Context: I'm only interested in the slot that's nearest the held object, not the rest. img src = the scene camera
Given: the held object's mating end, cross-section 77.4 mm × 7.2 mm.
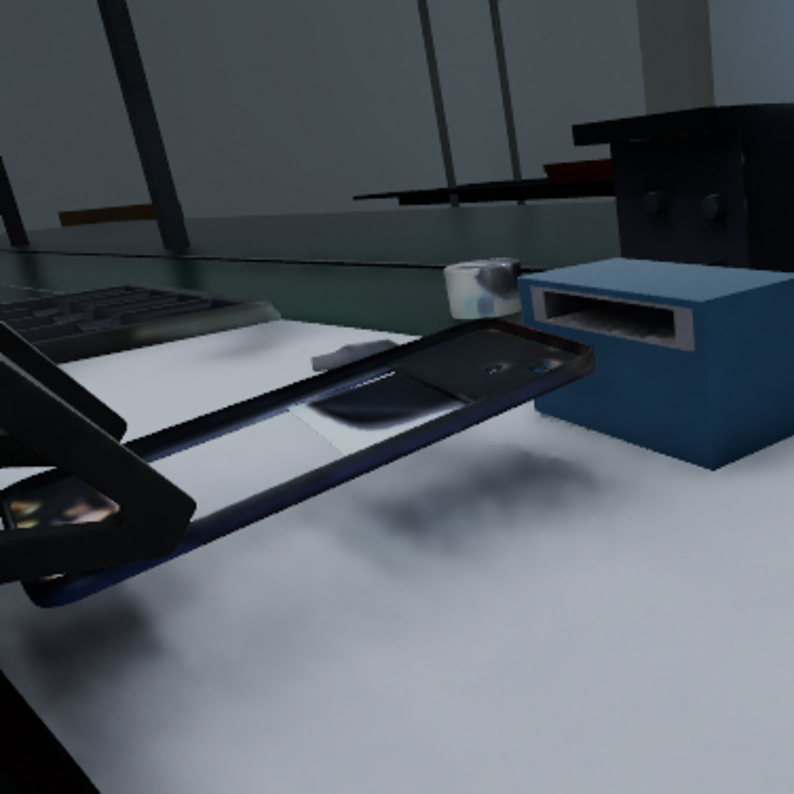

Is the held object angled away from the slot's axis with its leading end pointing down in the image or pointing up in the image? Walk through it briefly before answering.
Leading end at (542, 338)
50 mm back along its center line: (420, 385)
If it were straight, that would be at (417, 369)
The difference has a component of 16.0 px down in the image
At about 3.0 px/mm, that's 16.0 / 3.0 = 5.3 mm
Its rear end leans asin(5.3 / 50) = 6° that way, so its leading end points up in the image
Answer: Up

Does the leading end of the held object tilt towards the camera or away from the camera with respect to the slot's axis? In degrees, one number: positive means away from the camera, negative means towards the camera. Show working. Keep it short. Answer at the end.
Leading end at (542, 338)
50 mm back along its center line: (420, 385)
If it were straight, that would be at (417, 369)
The difference has a component of 2.0 px away from the camera
At about 1.2 px/mm, that's 2.0 / 1.2 = 1.7 mm
Its rear end leans asin(1.7 / 50) = 2° that way, so its leading end points towards the camera
Answer: -2

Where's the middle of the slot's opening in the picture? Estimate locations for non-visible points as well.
(603, 315)

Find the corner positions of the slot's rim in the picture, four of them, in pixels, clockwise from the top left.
(542, 290), (673, 310), (676, 344), (546, 319)

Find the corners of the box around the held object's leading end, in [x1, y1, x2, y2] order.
[492, 315, 600, 364]

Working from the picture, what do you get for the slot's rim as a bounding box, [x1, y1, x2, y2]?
[542, 290, 676, 344]

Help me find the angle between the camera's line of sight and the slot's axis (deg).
54 degrees

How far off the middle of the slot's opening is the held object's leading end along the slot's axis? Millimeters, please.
29.2 mm

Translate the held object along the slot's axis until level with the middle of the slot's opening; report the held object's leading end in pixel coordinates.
(604, 322)

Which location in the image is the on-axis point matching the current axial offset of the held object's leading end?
(541, 330)
